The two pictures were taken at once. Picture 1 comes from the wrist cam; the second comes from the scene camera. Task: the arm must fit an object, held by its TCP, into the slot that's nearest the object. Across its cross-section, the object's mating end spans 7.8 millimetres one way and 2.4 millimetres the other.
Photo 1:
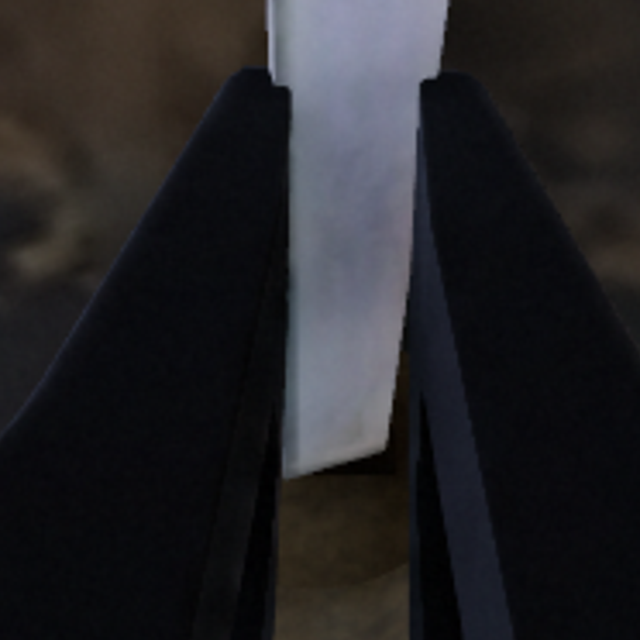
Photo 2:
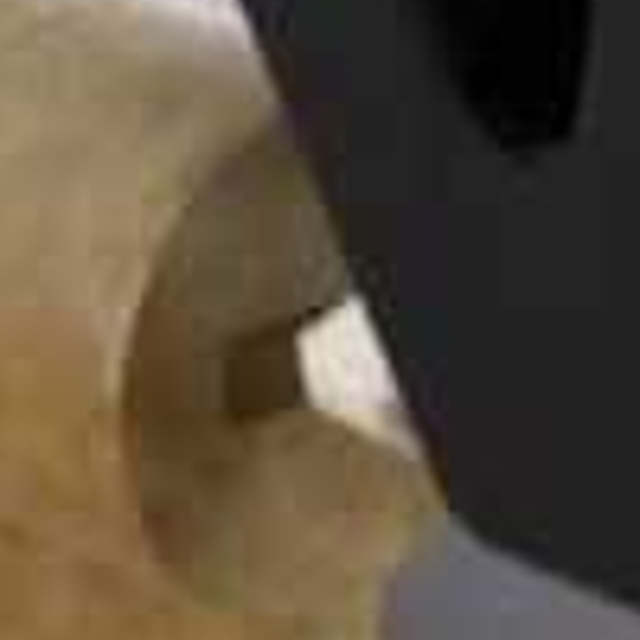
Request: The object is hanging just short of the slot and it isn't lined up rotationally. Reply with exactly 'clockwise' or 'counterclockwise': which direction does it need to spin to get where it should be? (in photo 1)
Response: clockwise
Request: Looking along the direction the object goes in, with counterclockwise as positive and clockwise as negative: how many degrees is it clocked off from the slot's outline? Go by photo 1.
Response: 12°
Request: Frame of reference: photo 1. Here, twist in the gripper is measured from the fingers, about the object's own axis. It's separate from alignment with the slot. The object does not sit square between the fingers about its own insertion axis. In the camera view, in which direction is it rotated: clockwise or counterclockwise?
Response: Counterclockwise
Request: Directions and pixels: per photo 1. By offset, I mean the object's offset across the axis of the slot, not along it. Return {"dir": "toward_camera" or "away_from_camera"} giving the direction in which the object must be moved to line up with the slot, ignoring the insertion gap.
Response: {"dir": "away_from_camera"}
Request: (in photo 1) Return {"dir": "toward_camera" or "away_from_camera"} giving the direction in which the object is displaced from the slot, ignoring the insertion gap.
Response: {"dir": "toward_camera"}
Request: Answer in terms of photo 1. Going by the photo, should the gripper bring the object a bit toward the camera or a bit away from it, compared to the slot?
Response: A bit away from the camera, 1.6 mm.
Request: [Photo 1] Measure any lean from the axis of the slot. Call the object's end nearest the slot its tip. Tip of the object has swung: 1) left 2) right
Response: 1
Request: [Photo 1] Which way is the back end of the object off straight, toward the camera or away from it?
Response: Toward the camera, by 2°.
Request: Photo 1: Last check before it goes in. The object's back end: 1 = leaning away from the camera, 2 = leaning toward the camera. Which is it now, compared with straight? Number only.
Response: 2
